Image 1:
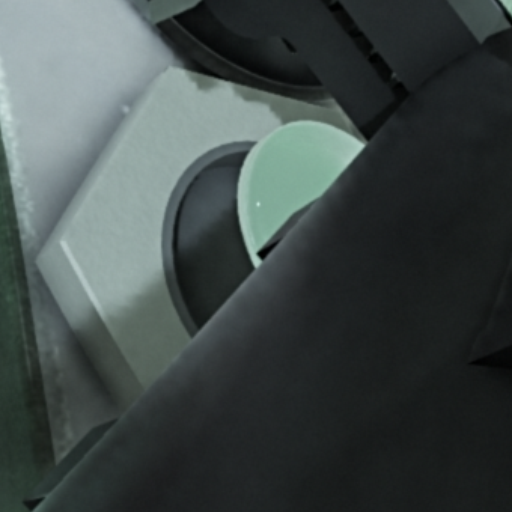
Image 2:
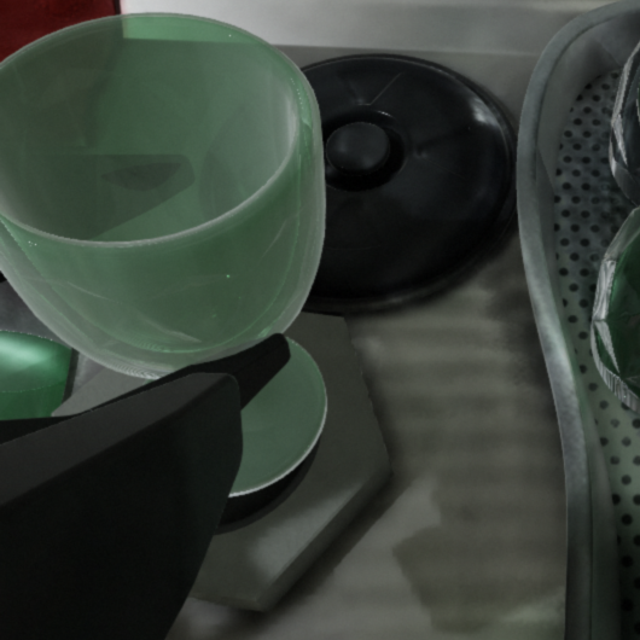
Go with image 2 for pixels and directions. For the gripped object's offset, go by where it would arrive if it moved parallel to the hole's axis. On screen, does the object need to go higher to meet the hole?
No
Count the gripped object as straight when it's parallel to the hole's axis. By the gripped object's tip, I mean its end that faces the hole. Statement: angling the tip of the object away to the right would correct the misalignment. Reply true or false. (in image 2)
true
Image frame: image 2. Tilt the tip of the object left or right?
Right
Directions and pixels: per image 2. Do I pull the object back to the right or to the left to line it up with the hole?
left
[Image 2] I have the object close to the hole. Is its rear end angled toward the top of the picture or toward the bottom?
Top
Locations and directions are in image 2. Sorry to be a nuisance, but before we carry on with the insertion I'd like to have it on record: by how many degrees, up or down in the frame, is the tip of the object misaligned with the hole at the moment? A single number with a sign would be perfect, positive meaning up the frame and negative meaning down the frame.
-4°
